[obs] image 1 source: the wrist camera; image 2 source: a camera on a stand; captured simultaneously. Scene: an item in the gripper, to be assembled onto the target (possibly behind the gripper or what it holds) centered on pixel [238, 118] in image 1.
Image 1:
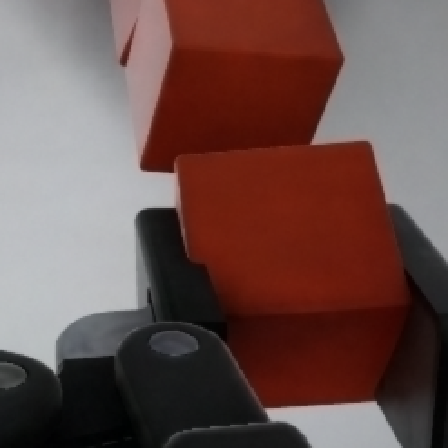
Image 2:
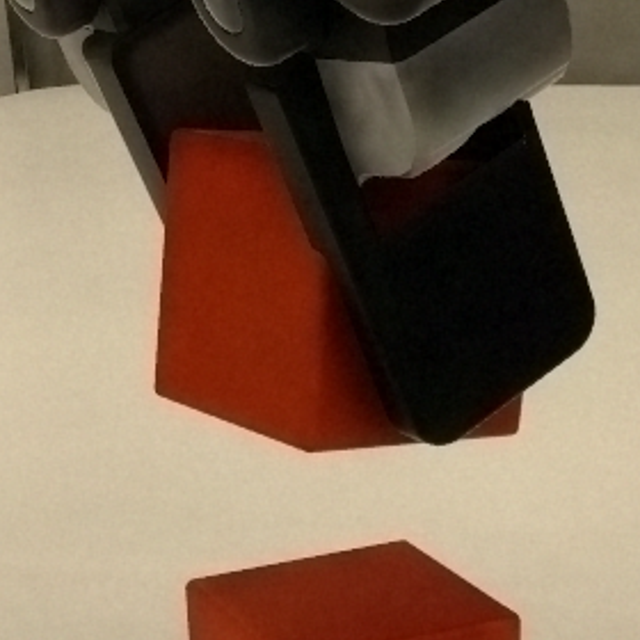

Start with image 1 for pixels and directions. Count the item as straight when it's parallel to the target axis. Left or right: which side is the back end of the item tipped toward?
Left
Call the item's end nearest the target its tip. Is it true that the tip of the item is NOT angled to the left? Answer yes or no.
yes
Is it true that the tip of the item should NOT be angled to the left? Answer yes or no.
no
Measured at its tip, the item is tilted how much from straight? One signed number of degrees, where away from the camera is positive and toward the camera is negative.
-8°
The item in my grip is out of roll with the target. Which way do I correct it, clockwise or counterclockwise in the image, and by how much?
Clockwise, by 14°.
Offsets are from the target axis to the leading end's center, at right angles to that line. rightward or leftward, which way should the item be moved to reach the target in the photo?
leftward
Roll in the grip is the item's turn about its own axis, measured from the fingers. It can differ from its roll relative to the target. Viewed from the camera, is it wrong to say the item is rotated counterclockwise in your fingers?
No
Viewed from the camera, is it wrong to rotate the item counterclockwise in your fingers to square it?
Yes
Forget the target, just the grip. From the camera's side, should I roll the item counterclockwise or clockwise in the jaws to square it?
clockwise
